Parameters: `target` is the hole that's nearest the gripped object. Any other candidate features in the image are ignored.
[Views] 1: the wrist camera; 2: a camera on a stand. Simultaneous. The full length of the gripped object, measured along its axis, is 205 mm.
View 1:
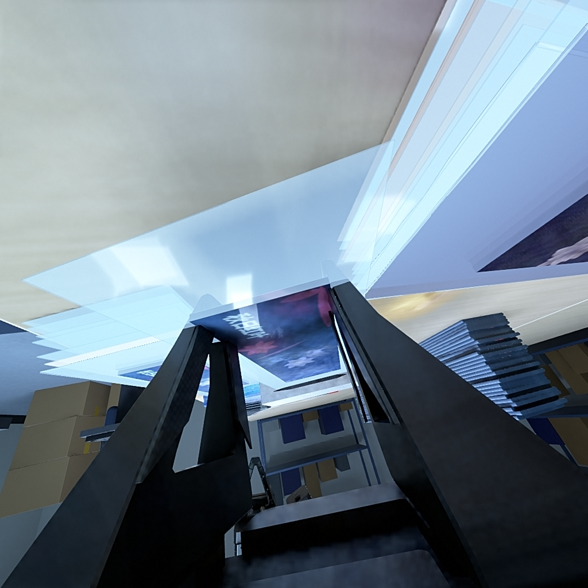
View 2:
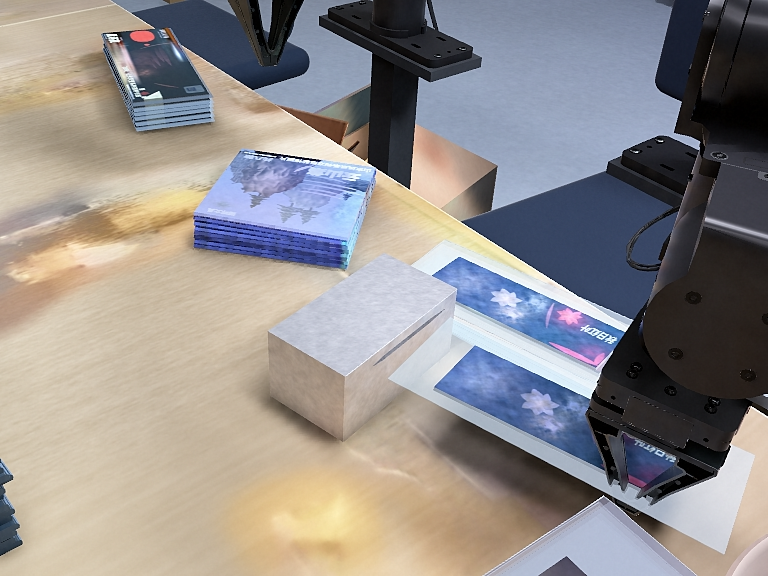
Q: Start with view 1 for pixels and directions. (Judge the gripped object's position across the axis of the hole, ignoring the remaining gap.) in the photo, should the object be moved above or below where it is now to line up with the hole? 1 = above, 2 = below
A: 2

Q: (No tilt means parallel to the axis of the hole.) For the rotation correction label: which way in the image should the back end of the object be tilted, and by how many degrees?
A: Right, 6°

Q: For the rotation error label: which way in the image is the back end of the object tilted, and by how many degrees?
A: Left, 6°

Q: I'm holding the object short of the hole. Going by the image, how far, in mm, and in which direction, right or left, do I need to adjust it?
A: 3.2 mm, left

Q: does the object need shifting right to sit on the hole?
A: no

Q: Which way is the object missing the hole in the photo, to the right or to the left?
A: It's missing it to the right.
